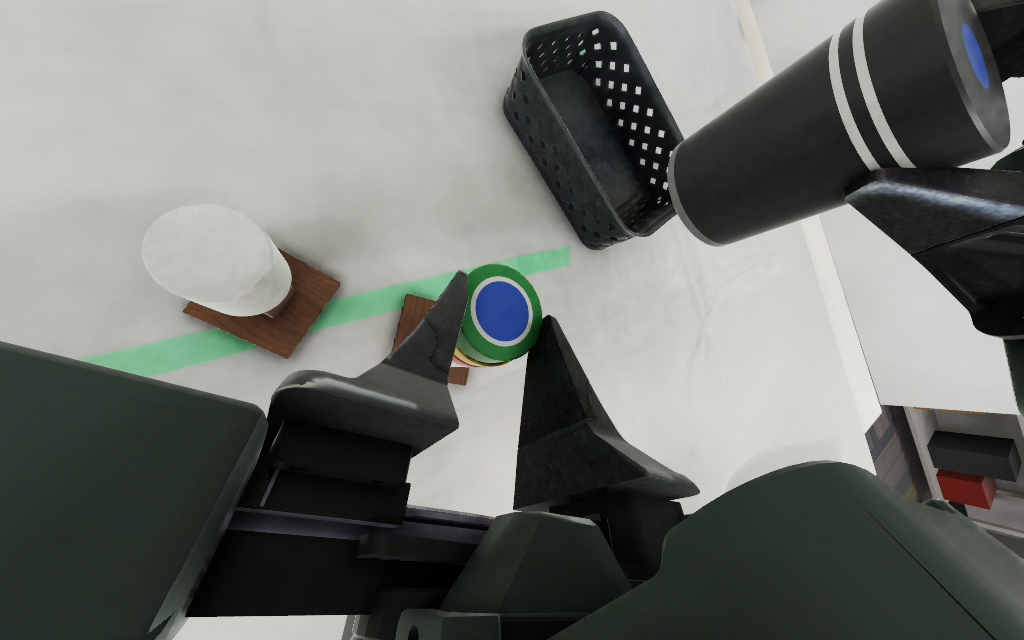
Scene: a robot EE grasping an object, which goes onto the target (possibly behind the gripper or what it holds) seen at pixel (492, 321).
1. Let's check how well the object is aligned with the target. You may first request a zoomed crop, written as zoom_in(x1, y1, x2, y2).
zoom_in(410, 230, 570, 390)
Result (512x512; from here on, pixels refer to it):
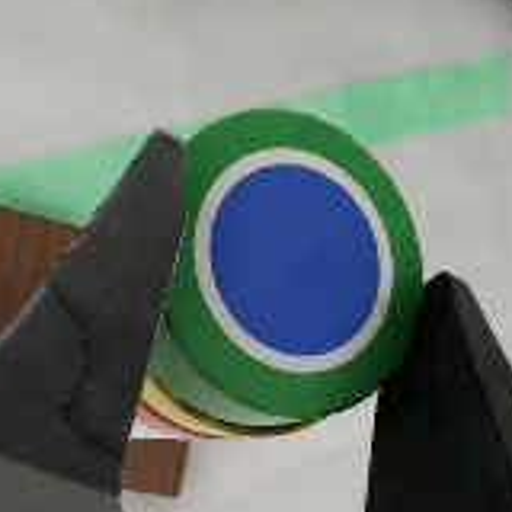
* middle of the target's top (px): (264, 292)
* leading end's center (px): (251, 277)
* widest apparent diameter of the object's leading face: 294 px
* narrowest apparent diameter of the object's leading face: 256 px
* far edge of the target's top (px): (382, 249)
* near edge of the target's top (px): (130, 340)
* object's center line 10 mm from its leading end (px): (287, 263)
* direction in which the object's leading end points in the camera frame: [-0.52, 0.18, 0.84]
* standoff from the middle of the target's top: 2.9 mm
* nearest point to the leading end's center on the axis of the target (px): (271, 289)
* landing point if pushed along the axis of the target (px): (244, 280)

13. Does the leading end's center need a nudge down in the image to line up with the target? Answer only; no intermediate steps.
yes

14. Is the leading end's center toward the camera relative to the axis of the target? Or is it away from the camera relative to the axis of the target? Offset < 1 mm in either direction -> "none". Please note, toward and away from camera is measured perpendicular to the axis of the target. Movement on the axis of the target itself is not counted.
toward

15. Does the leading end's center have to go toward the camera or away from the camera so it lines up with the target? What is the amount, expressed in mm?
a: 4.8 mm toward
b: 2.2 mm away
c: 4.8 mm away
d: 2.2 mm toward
b

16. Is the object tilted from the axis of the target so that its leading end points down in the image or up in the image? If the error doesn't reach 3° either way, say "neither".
neither

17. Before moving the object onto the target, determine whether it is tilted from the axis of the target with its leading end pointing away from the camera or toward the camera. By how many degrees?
toward, 7°

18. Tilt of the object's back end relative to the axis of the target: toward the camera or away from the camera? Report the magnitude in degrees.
away, 7°
